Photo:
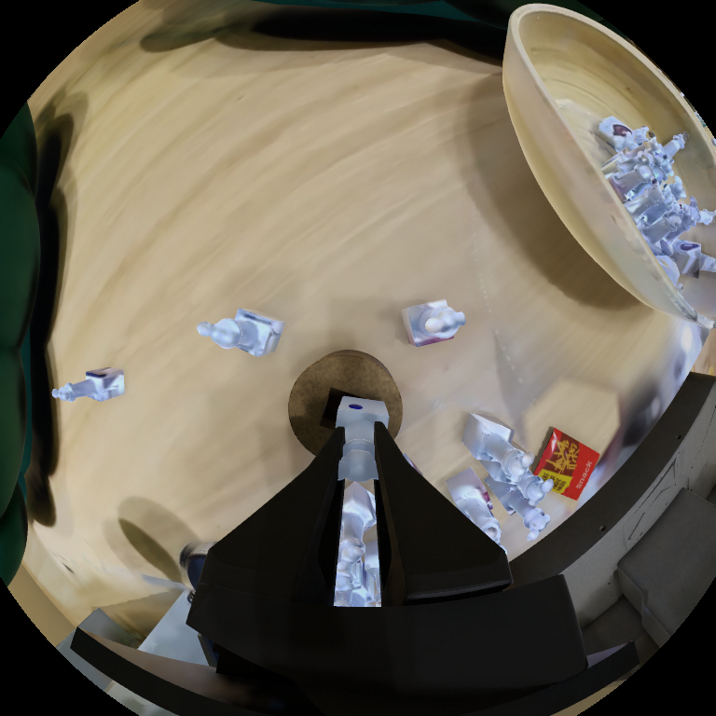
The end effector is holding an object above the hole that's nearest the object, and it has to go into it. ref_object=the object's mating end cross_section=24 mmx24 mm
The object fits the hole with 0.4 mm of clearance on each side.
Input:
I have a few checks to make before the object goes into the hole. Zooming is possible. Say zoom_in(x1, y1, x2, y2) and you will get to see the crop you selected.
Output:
zoom_in(260, 340, 430, 510)
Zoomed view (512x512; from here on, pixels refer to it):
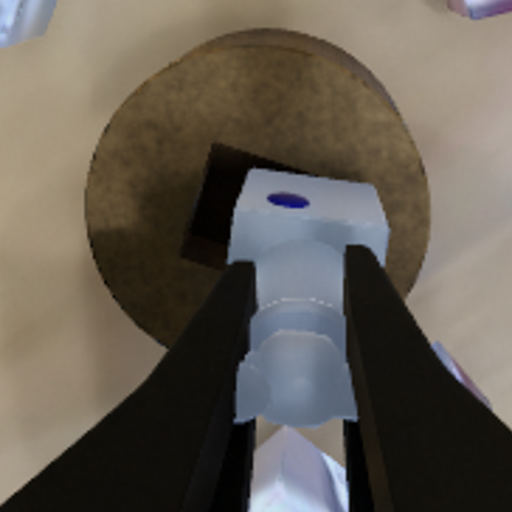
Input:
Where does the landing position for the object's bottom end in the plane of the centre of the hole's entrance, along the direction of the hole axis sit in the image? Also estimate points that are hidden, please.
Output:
(304, 233)
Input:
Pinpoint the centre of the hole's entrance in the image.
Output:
(255, 220)
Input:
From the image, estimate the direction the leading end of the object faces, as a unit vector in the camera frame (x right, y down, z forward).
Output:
[0.02, -0.05, 1.00]
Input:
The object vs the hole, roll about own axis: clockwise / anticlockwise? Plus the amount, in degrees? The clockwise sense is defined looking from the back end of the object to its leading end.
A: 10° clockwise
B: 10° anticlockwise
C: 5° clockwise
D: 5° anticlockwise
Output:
B
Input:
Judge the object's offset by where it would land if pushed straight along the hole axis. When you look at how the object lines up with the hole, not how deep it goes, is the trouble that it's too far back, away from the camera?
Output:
Yes
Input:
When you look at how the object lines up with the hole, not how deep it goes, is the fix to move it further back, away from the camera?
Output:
No
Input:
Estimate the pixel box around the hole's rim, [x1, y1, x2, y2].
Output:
[176, 140, 336, 295]
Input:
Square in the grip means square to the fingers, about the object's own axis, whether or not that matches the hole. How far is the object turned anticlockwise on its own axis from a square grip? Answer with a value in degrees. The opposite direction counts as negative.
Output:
-8
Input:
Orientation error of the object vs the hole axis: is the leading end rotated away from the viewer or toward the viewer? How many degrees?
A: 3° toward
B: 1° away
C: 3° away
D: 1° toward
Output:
C
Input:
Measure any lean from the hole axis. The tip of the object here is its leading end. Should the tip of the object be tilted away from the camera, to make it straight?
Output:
No
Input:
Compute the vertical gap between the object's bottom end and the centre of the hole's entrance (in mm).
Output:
1.8
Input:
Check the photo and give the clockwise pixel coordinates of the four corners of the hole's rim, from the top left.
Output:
(213, 140), (336, 181), (295, 295), (176, 256)
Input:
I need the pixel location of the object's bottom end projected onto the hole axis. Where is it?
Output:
(254, 222)
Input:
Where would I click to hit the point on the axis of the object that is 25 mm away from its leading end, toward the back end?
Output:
(302, 275)
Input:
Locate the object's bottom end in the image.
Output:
(303, 236)
